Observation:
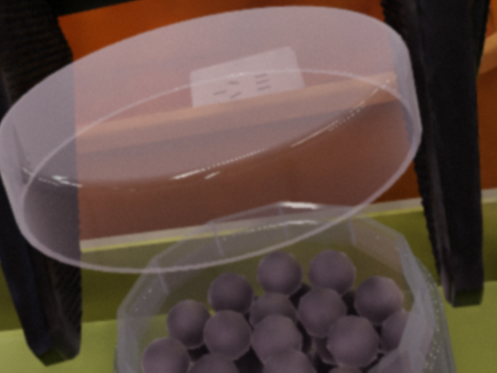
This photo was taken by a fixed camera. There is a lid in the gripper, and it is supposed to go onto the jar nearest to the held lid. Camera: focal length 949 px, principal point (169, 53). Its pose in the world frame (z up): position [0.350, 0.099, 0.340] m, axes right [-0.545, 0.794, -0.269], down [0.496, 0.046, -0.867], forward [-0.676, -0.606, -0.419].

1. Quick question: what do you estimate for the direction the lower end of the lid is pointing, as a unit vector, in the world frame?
[0.10, 0.04, -0.99]
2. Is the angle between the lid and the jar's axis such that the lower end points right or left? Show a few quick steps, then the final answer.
Lower end at (213, 153)
10 mm back along its center line: (197, 92)
If it were straight, that would be at (195, 95)
The difference has a component of 2.9 px right
At about 7.04 px/mm, that's 2.9 / 7.04 = 0.4 mm
Its tail end leans asin(0.4 / 10) = 2° that way, so its lower end points left
Answer: Left
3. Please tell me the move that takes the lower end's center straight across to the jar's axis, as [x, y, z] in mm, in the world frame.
[-6.0, -3.6, 0.0]
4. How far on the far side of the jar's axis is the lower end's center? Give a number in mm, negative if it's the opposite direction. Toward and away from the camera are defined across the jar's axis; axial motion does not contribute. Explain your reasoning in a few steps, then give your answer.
Lower end at (213, 153), jar at (264, 298)
Gap along the axis ≈ 34.2 mm
Pushed straight on, it lands at (266, 328)
Its miss has a component of 28.6 px to the near side
Scale that way ≈ 4.16 px/mm
Offset = 28.6 / 4.16 = 6.9 mm
Answer: -6.9
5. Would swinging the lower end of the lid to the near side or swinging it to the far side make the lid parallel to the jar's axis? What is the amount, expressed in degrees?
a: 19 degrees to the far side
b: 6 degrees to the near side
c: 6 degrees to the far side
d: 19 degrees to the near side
c
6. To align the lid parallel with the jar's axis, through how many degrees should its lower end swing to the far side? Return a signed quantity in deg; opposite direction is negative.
6
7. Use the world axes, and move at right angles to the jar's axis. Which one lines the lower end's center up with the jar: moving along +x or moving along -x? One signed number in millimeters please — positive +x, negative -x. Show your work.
Move right ≈ 1.2 mm, along [-0.65, 0.76, 0.00]
Move to the far side ≈ 6.9 mm, along [-0.76, -0.65, 0.00]
x: 1.2 × -0.65 + 6.9 × -0.76 = -6.0 mm
Answer: -6.0
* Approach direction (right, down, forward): [0.27, 0.87, 0.42]
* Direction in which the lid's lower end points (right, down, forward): [0.24, 0.92, 0.32]
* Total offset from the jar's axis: 7.0 mm
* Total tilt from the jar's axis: 6 degrees
